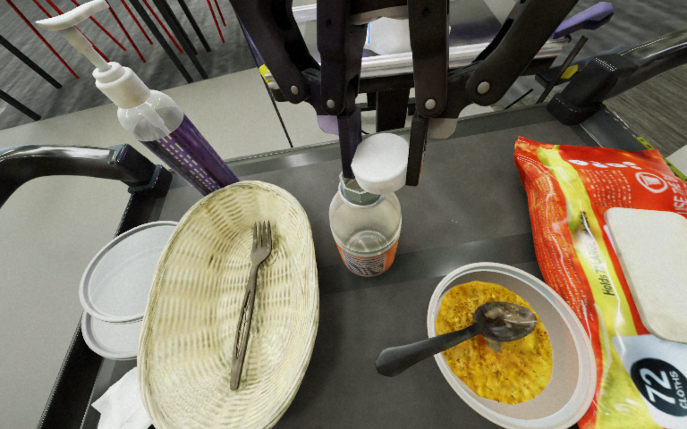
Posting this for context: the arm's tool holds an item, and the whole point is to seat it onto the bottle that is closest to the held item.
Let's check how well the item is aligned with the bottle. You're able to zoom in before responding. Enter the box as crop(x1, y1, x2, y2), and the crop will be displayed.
crop(310, 100, 470, 260)
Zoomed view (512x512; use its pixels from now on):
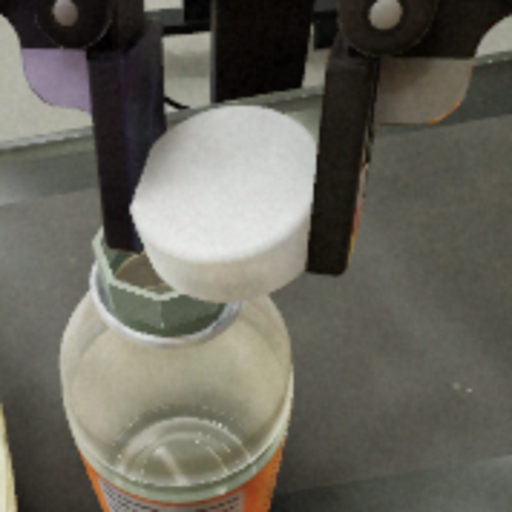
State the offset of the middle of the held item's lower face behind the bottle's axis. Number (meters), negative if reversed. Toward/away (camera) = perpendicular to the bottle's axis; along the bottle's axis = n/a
-0.0008
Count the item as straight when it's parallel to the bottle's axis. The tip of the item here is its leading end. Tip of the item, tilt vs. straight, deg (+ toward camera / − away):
-4°
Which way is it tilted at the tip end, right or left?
right
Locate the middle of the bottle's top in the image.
(164, 240)
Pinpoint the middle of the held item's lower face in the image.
(233, 224)
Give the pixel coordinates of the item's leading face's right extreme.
(327, 212)
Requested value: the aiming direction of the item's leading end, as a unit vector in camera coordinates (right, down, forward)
[0.29, 0.41, 0.86]
